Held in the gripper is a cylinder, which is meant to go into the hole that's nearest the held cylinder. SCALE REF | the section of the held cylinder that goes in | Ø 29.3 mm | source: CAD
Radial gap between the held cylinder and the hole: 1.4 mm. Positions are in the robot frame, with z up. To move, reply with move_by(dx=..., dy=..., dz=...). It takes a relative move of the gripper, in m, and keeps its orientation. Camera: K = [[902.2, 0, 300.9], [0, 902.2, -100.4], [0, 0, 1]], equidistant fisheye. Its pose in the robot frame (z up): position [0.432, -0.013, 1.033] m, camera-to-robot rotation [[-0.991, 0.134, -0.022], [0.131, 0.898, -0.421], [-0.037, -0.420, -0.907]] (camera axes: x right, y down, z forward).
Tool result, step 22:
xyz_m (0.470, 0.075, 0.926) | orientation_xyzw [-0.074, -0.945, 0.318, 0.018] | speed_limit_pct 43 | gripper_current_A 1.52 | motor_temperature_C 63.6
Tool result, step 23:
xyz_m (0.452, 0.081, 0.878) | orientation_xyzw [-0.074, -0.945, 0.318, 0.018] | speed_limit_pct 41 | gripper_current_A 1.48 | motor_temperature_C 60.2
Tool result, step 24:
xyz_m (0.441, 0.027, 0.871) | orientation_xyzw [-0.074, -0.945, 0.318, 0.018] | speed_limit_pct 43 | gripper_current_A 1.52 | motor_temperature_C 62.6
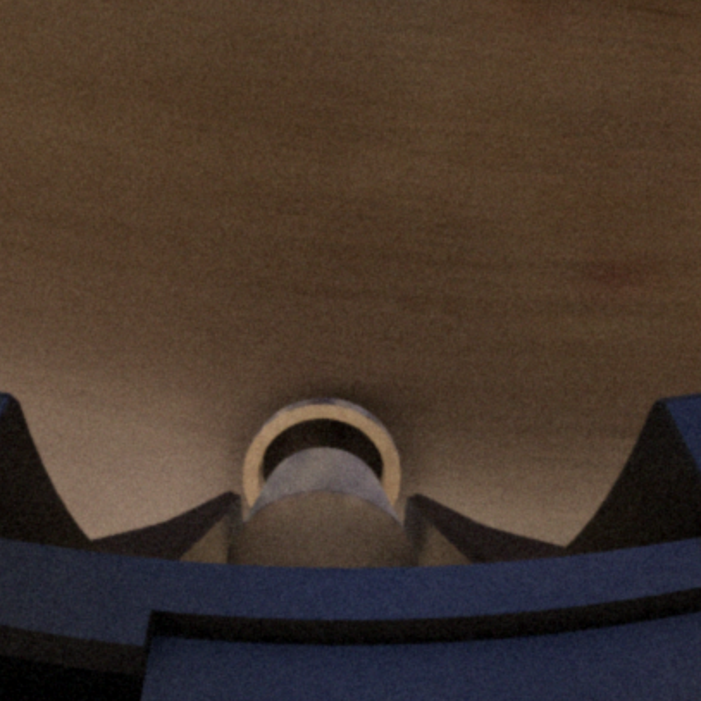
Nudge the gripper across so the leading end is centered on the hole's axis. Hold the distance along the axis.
move_by(dx=0.000, dy=-0.004, dz=0.000)
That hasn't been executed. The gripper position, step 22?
(0.470, 0.075, 0.926)
